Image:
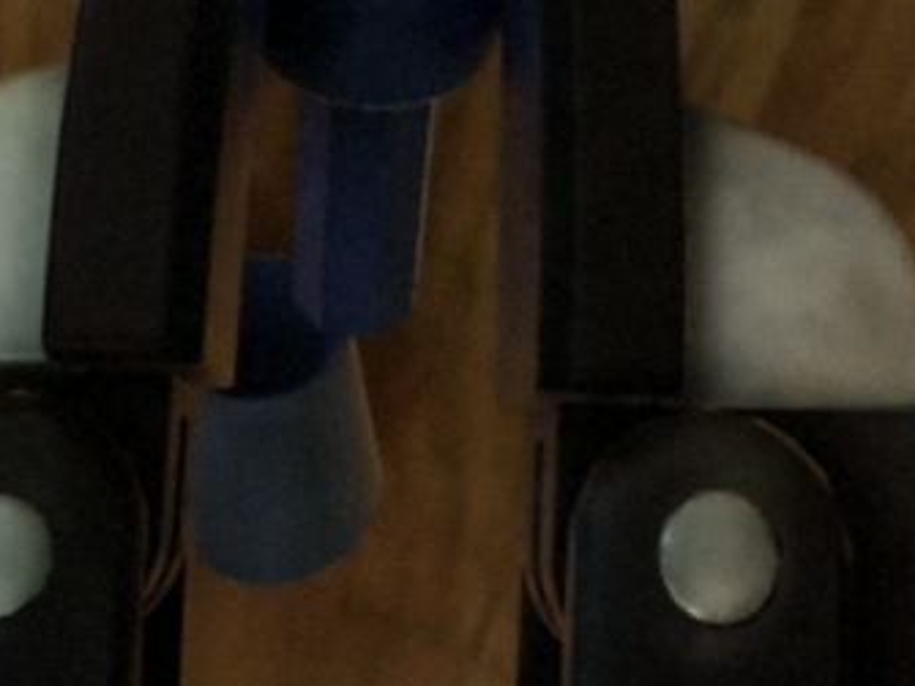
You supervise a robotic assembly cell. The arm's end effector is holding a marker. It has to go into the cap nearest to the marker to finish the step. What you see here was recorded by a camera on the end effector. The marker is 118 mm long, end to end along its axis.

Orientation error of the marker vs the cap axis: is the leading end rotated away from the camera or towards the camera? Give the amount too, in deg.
0.6° away

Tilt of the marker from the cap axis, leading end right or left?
left

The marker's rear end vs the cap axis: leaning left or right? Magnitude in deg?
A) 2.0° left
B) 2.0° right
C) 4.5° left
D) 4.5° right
D

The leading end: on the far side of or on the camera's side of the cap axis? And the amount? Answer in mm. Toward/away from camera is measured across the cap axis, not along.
10.5 mm to the camera's side

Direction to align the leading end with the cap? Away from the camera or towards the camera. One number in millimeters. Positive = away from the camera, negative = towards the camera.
10.5
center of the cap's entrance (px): (258, 326)
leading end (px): (355, 285)
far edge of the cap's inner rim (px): (254, 259)
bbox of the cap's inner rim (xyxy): [174, 260, 341, 398]
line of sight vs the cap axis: 36.9°
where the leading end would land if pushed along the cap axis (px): (364, 430)
